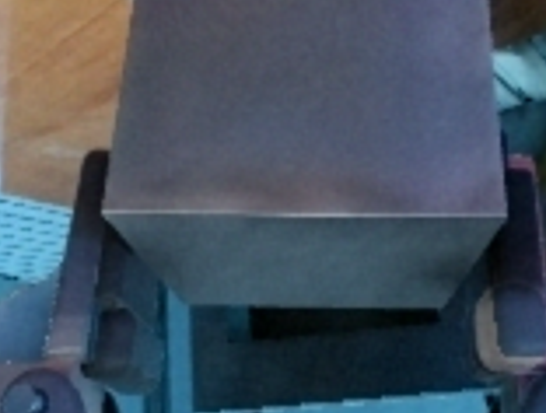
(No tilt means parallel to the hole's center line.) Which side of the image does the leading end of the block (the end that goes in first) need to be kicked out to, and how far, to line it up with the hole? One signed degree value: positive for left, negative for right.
-6°

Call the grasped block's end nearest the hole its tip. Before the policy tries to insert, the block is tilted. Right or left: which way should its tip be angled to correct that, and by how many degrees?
Right, 6 degrees

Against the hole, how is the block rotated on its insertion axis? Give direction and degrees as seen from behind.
Clockwise 6°

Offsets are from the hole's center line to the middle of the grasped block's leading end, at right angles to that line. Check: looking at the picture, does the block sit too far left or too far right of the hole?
Too far right

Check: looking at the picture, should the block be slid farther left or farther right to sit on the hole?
Farther left

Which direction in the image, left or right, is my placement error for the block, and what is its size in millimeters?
Right, 2 mm

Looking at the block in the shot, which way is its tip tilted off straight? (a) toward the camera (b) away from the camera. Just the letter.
a

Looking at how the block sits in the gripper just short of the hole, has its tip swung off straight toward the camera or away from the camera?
Its tip has swung 3° toward the camera.
